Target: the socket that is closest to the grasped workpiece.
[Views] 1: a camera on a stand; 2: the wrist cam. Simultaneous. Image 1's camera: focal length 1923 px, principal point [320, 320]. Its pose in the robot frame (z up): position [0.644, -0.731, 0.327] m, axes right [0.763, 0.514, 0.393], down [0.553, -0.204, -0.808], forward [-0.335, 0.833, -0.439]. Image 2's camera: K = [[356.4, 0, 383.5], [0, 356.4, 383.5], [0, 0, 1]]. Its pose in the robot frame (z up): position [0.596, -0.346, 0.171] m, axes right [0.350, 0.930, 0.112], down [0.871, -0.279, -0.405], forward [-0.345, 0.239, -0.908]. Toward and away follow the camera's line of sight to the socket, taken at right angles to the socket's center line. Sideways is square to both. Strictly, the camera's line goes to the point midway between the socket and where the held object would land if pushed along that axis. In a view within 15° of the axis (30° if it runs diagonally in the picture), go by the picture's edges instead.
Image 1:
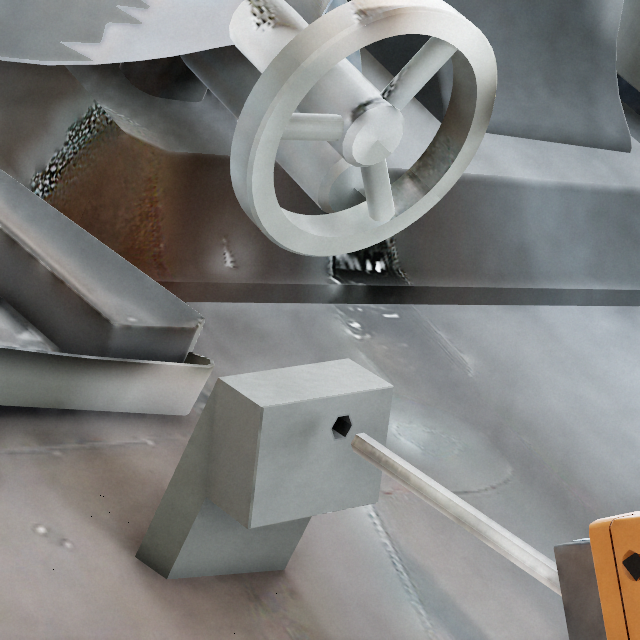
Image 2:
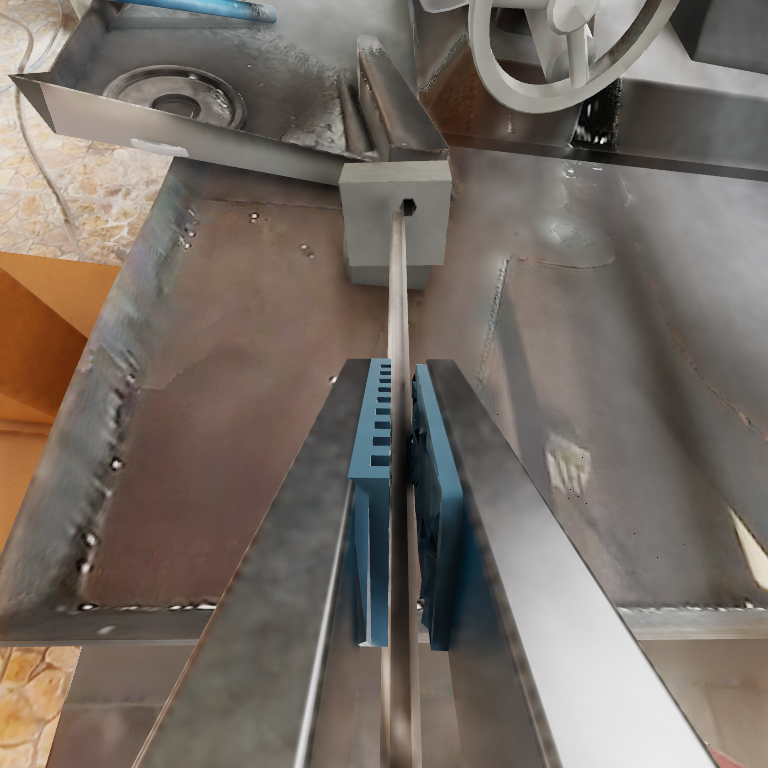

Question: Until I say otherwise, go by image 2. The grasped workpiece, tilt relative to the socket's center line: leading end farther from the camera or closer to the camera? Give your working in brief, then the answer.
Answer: Leading end at [397, 218]
50 mm back along its center line: [398, 297]
If it were straight, that would be at [395, 294]
The difference has a component of 3.8 px farther from the camera
At about 2.78 px/mm, that's 3.8 / 2.78 = 1.4 mm
Its back end leans asin(1.4 / 50) = 2° that way, so its leading end points closer to the camera
=> closer
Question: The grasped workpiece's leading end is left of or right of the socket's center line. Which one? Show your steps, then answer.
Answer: Leading end at [397, 218], socket at [408, 207]
Gap along the axis ≈ 13.5 mm
Pushed straight in, it lands at [398, 203]
Its miss has a component of 10.1 px left
Scale that way ≈ 2.4 px/mm
Offset = 10.1 / 2.4 = 4.2 mm
=> left
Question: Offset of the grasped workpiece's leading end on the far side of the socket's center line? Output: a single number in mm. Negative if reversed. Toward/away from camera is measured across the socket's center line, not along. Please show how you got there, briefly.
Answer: Image 2: leading end at [397, 218], socket at [408, 207]
Image 1: leading end at [358, 441], socket at [341, 427]
Let g be the gap along the axis, d the offset away from image 2's camera, and s the offset to the right in image 2
s ≈ -4.2 mm
In image 2 it looks 3.5 mm out along the axis: 0.39 g + 0.92 d + 0.03 s = 3.5
In image 1 it looks 6.1 mm out along the axis: 0.69 g + 0.4 d + 0.6 s = 6.1
Solving: g = 13.5 mm, d = -1.8 mm
=> -1.8
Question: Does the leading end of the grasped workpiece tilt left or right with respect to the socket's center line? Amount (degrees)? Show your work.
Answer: Leading end at [397, 218]
50 mm back along its center line: [398, 297]
If it were straight, that would be at [395, 294]
The difference has a component of 2.8 px right
At about 3.32 px/mm, that's 2.8 / 3.32 = 0.8 mm
Its back end leans asin(0.8 / 50) = 1° that way, so its leading end points left
=> left, 1°
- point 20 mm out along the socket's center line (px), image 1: [383, 454]
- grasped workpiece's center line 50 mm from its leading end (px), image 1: [473, 521]
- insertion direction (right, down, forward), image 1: [-0.57, -0.34, 0.75]
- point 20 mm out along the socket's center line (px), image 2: [408, 230]
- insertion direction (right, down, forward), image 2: [0.04, -0.76, 0.65]
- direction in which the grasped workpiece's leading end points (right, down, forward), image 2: [0.02, -0.78, 0.63]
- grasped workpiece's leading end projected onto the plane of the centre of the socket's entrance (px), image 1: [330, 423]
